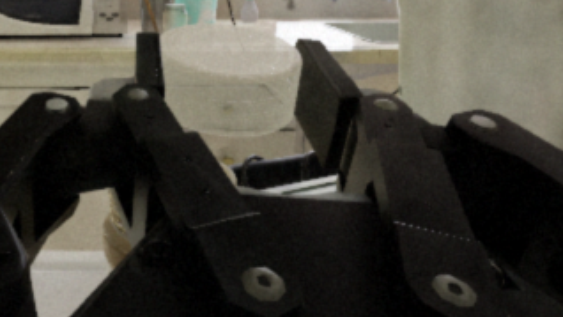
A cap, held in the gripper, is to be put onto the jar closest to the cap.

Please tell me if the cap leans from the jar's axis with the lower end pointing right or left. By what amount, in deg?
5 deg left
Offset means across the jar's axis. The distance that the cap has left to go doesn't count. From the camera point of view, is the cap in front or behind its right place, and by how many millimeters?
Behind, 6.2 mm
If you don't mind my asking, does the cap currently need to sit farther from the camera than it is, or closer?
closer
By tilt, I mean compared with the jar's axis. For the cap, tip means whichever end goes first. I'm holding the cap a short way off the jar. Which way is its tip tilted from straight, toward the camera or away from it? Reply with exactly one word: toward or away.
away
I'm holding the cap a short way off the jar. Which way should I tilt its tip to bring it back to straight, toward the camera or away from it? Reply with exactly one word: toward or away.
toward
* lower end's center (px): x=220, y=100
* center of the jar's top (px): x=172, y=173
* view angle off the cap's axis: 63 deg
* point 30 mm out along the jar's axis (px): x=171, y=79
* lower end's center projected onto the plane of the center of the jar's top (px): x=220, y=167
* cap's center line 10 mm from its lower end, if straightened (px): x=221, y=68
